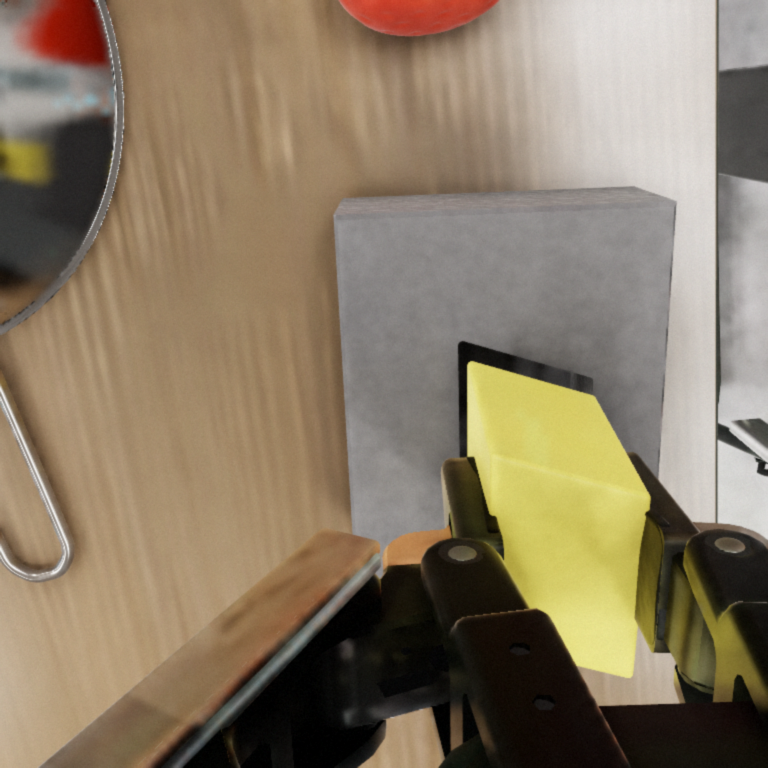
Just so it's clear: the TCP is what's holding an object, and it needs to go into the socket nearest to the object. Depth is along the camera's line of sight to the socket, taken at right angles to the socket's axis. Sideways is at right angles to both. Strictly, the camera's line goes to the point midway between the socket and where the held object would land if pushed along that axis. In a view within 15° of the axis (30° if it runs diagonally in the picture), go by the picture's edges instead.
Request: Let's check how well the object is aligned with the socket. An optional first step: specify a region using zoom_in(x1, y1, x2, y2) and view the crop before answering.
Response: zoom_in(320, 310, 670, 660)
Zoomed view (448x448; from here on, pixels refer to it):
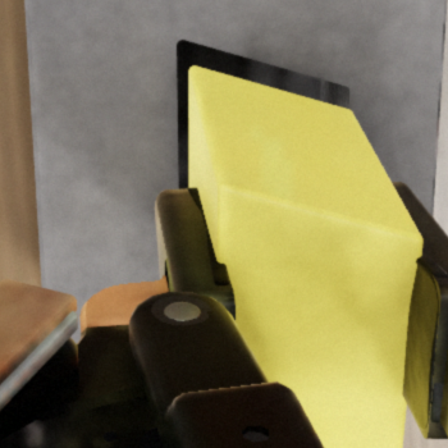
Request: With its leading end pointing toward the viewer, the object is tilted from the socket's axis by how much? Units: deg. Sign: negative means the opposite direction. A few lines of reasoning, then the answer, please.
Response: Leading end at (267, 192)
30 mm back along its center line: (301, 294)
If it were straight, that would be at (299, 277)
The difference has a component of 17.6 px away from the viewer
At about 6.23 px/mm, that's 17.6 / 6.23 = 2.8 mm
Its rear end leans asin(2.8 / 30) = 5° that way, so its leading end points toward the viewer
Final answer: 5
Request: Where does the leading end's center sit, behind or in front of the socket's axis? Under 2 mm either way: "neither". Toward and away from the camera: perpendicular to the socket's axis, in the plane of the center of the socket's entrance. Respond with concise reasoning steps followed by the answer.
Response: Leading end at (267, 192), socket at (262, 176)
Gap along the axis ≈ 8.1 mm
Pushed straight in, it lands at (260, 174)
Its miss has a component of 2.3 px toward the viewer
Scale that way ≈ 5.24 px/mm
Offset = 2.3 / 5.24 = 0.4 mm
Final answer: neither
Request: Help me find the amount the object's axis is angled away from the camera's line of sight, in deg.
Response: 31°
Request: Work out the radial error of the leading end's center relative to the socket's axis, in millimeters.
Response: 0.5 mm
